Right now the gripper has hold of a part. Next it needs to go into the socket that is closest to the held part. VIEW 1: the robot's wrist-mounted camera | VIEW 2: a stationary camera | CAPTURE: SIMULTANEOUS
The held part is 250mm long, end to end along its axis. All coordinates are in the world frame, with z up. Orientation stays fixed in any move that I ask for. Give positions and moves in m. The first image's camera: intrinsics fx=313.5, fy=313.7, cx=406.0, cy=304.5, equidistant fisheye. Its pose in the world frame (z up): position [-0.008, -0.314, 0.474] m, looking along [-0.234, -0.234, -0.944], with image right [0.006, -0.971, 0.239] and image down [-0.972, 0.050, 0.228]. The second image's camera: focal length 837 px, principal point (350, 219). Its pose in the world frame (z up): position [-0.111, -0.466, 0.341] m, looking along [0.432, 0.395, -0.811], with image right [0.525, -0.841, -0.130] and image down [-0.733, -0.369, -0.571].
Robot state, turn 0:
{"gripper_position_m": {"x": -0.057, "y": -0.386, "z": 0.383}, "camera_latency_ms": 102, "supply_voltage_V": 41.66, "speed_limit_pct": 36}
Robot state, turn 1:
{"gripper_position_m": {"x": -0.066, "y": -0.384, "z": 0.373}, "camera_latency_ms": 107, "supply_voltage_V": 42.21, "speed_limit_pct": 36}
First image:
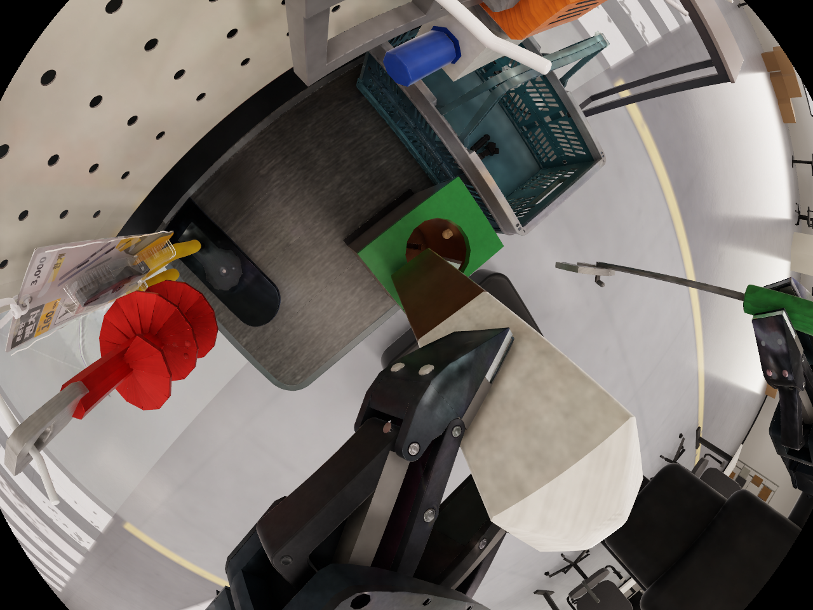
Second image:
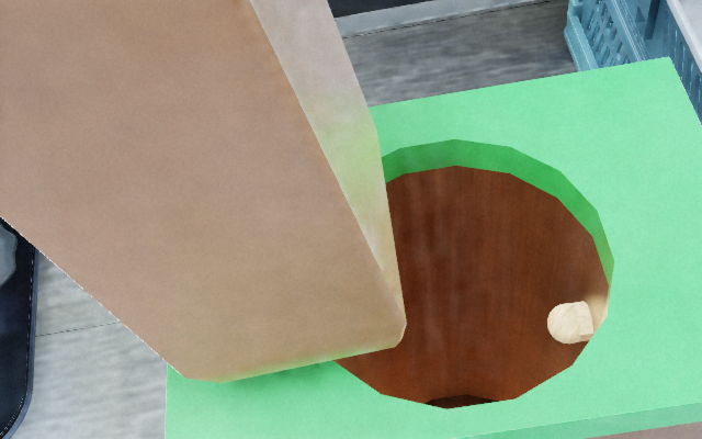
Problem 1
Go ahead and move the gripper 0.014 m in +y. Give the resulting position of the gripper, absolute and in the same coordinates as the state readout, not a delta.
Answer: {"x": -0.066, "y": -0.370, "z": 0.373}
